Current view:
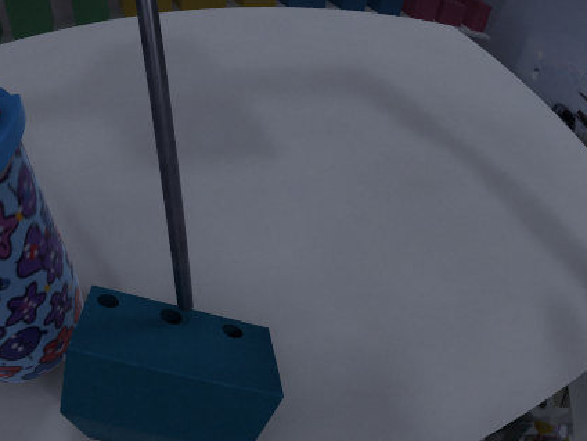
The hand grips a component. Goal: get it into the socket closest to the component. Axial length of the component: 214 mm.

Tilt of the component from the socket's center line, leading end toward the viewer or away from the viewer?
Away
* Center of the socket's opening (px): (171, 316)
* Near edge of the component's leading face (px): (184, 311)
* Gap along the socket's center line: 5.1 mm
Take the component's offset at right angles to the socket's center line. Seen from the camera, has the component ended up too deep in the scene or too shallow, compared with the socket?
Too deep
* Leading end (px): (185, 306)
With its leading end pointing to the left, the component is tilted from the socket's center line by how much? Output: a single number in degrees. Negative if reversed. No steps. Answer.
-20
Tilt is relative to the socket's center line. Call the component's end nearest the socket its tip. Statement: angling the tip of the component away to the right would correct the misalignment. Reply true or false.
false
